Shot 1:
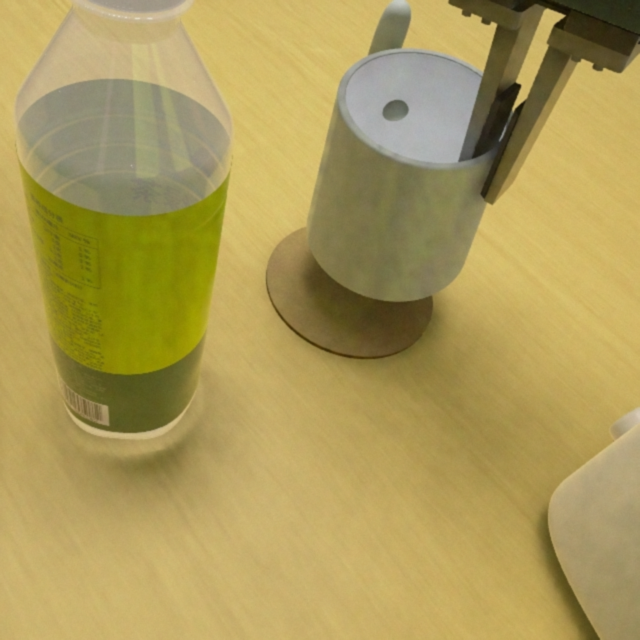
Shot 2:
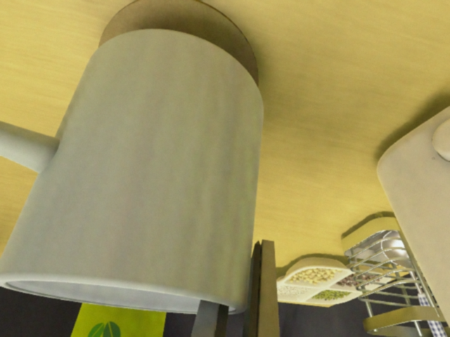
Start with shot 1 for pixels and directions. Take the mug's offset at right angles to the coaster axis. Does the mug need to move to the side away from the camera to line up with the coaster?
No
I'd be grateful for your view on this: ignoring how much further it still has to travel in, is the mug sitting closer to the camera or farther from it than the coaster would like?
farther
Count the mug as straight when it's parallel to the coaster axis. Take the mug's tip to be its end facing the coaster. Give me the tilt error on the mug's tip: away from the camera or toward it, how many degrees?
Away from the camera, 7°
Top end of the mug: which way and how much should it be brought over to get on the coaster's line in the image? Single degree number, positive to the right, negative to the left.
5°
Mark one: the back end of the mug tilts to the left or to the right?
left
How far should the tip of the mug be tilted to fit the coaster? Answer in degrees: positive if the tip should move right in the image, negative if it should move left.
-5°
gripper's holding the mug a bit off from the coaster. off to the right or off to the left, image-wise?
to the right
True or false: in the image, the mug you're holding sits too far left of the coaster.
False
